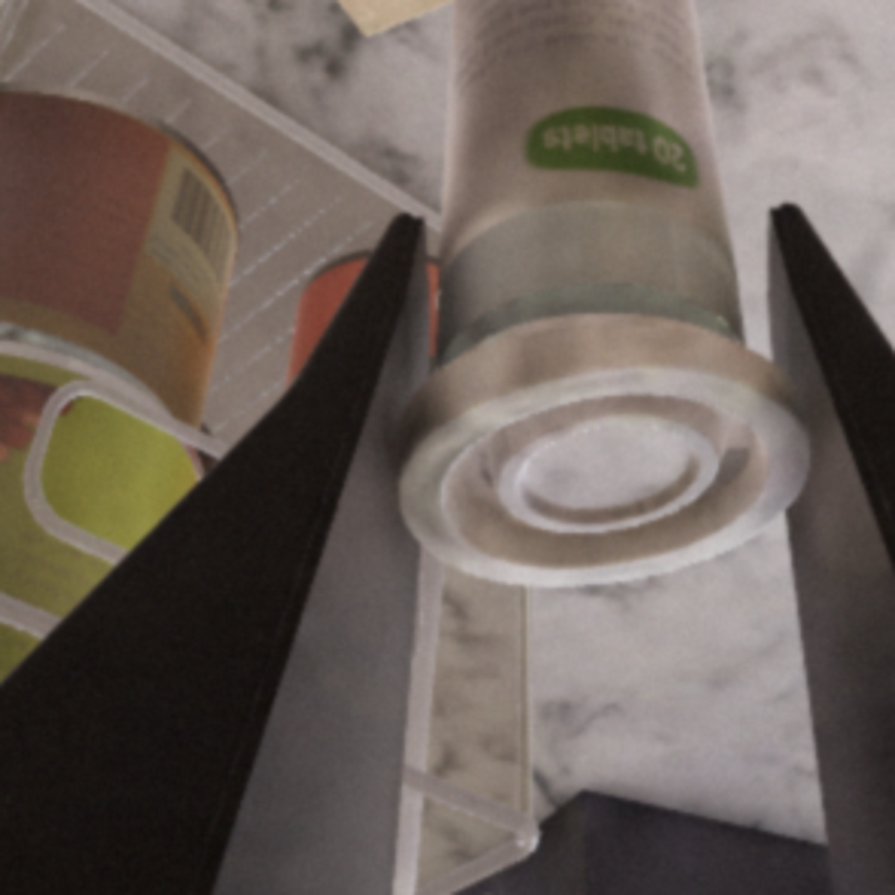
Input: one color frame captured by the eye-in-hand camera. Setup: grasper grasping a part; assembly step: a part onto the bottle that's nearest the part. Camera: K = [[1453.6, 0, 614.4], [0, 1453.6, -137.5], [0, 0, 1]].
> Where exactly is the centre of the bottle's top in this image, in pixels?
[593, 388]
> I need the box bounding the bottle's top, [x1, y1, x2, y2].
[433, 282, 749, 482]
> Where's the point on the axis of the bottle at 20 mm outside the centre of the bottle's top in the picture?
[603, 611]
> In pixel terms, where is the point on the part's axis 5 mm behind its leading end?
[602, 468]
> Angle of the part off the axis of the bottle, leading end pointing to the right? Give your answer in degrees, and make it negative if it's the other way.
+2
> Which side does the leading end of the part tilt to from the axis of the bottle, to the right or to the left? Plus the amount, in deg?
right, 2°
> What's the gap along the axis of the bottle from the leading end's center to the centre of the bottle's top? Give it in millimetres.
4.1 mm
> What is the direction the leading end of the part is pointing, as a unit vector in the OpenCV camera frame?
[-0.03, -0.60, 0.80]
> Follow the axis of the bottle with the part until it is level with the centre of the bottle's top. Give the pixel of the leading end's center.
[598, 373]
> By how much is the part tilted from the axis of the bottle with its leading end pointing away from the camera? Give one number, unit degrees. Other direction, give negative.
-3
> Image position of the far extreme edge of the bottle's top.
[598, 482]
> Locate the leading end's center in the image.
[601, 414]
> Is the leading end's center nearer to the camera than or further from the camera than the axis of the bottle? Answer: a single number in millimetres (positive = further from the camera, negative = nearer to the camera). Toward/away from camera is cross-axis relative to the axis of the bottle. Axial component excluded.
-2.1
